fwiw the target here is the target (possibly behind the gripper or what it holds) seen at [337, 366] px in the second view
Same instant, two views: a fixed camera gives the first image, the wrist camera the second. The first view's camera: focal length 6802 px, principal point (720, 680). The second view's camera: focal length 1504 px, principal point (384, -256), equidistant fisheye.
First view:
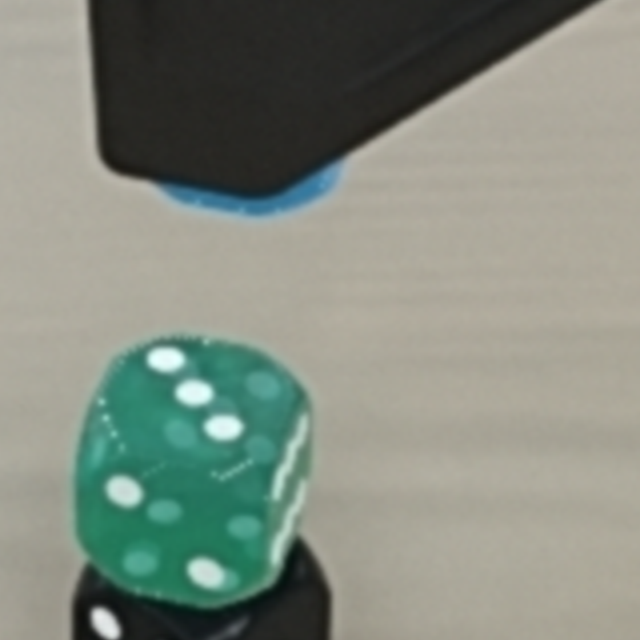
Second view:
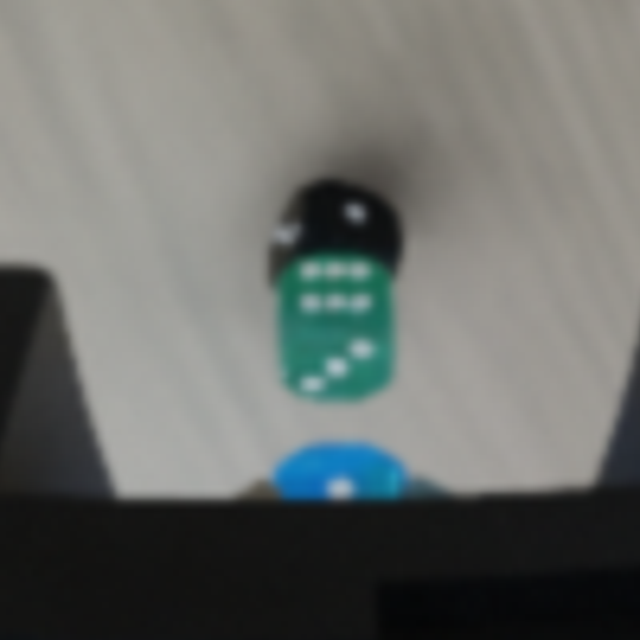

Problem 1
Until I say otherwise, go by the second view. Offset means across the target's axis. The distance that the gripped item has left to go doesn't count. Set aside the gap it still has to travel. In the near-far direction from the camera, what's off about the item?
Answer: It's too near the camera.
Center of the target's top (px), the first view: (194, 393)
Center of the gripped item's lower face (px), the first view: (245, 157)
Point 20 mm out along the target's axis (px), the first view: (196, 165)
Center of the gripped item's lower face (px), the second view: (339, 480)
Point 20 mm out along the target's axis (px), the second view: (341, 490)
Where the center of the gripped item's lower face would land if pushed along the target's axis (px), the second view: (335, 347)
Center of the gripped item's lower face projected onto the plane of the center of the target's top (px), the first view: (242, 400)
